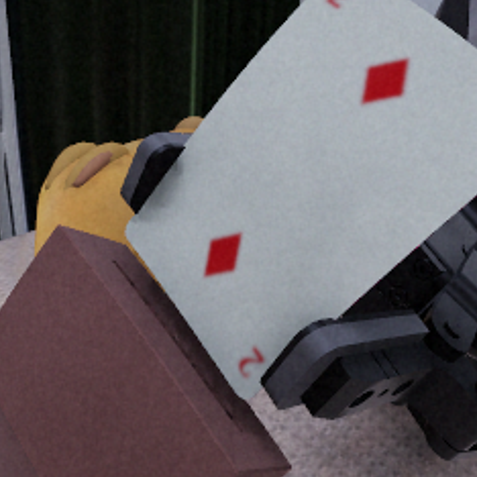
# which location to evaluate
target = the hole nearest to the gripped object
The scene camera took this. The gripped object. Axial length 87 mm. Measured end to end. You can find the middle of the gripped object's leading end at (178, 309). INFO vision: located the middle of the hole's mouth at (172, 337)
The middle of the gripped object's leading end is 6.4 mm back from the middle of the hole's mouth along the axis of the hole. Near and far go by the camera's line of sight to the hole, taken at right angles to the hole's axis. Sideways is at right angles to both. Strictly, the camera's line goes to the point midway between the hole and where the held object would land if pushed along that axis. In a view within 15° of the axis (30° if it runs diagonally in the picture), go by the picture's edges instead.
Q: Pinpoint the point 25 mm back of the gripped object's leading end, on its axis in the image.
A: (245, 232)

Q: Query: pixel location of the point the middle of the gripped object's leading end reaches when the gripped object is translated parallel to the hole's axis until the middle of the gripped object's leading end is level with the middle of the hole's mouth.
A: (161, 328)

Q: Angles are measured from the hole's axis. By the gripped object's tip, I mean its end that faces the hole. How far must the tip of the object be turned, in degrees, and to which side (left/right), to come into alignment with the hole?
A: 1.9 degrees, left

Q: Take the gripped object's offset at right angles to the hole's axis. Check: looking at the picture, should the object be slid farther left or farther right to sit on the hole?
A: Farther right

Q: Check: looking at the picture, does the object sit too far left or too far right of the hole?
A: Too far left

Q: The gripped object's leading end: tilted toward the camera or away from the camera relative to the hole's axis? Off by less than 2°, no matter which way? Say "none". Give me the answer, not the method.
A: Away

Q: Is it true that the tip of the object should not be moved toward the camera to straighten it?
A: No
